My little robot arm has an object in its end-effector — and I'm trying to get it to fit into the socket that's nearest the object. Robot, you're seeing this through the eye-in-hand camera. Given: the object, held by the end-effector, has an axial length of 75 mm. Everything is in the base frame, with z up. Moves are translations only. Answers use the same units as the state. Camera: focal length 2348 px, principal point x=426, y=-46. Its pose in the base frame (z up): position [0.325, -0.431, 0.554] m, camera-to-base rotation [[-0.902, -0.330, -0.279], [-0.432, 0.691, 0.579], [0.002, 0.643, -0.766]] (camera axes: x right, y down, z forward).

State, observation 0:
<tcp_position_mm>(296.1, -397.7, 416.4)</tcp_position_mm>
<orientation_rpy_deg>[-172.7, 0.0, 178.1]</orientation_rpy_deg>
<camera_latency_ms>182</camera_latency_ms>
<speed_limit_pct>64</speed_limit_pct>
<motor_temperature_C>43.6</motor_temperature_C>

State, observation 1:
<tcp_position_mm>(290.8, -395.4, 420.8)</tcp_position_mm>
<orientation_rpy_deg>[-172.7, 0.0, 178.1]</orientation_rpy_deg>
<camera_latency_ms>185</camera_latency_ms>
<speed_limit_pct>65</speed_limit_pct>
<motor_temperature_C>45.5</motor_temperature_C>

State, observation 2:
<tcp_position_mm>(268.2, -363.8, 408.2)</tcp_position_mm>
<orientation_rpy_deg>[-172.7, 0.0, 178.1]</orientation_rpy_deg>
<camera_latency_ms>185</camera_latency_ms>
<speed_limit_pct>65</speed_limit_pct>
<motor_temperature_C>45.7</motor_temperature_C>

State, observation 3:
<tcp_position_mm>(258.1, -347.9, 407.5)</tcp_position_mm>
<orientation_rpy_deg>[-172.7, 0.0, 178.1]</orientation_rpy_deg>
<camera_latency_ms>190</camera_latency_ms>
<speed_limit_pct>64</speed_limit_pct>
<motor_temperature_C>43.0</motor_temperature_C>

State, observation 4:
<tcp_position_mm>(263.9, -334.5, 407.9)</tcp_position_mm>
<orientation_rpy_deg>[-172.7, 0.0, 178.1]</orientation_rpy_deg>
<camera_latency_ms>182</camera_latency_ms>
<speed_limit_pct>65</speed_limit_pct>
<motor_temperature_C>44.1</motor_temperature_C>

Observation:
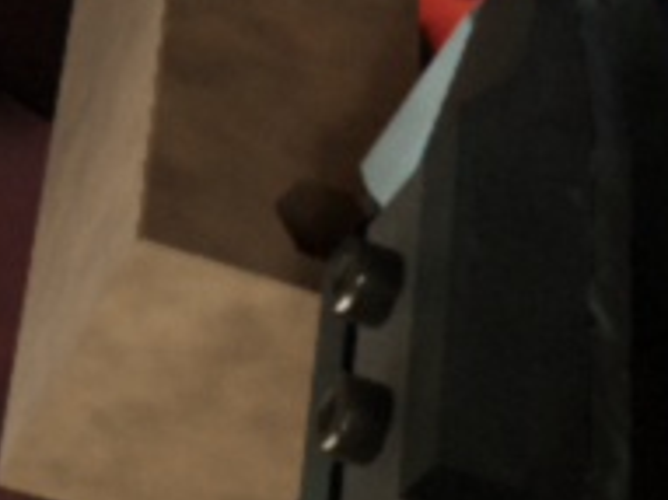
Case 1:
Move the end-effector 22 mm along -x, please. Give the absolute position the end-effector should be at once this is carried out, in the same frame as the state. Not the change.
(241.9, -334.5, 407.9)

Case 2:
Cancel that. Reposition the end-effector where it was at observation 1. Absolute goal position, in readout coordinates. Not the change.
(290.8, -395.4, 420.8)

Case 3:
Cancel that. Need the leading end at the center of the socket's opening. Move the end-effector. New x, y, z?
(269.1, -334.4, 410.8)
